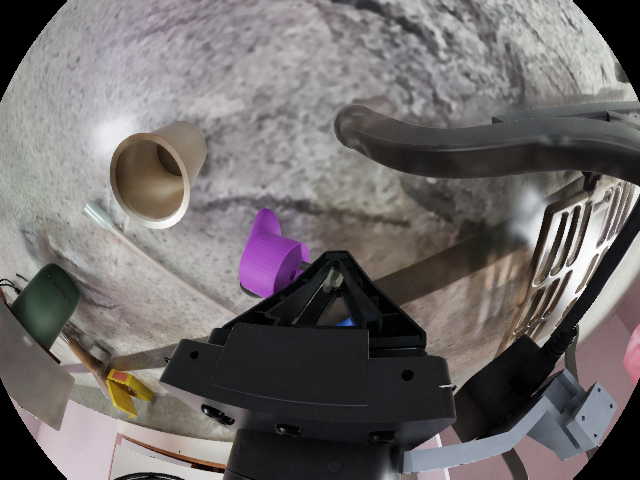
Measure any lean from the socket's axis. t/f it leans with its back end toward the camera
true

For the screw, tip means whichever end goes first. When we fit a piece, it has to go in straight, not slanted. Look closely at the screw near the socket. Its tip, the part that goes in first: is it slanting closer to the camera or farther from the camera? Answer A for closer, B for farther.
B

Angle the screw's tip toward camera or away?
toward

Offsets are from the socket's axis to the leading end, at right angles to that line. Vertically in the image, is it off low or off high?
High
